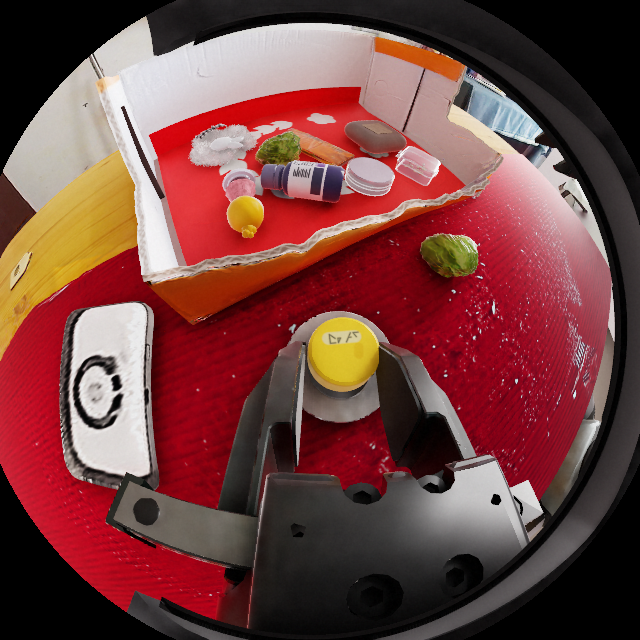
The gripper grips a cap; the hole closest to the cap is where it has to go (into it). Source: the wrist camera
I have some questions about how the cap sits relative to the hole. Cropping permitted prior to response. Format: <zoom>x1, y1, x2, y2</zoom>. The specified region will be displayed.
<zoom>260, 290, 400, 430</zoom>
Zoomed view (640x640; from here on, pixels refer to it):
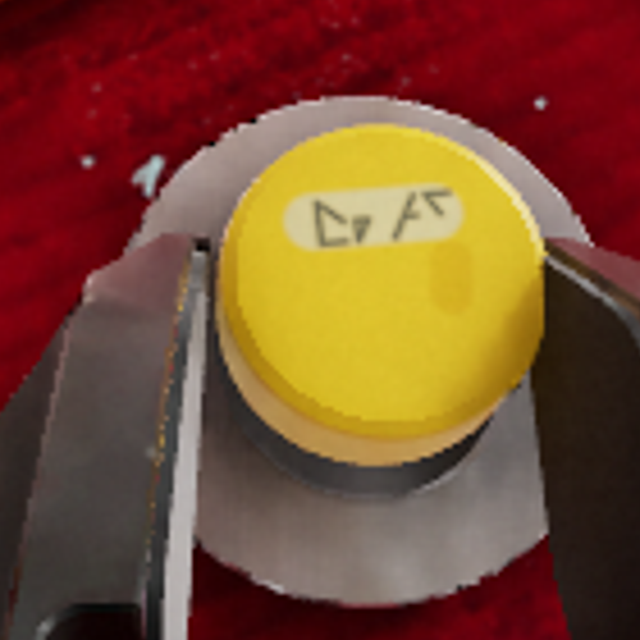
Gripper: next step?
Tilt the cap's back end 3° right and 7° down in the image, pivoting on its leading end. Move the cap 2.6 mm down in the image. Then slide it straight in.
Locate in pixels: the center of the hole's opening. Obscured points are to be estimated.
(373, 342)
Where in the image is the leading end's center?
(373, 311)
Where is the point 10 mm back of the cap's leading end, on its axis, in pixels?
(386, 278)
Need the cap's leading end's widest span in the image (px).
310
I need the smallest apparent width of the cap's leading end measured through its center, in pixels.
292
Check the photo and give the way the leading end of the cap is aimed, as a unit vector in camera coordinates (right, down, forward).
[-0.04, 0.45, 0.89]
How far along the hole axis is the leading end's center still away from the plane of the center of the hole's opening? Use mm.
Unclear from nearly end-on: probably 1 to 13 mm. A side view would help.
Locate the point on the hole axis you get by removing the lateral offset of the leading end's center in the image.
(378, 337)
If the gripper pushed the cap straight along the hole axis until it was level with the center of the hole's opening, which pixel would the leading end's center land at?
(368, 316)
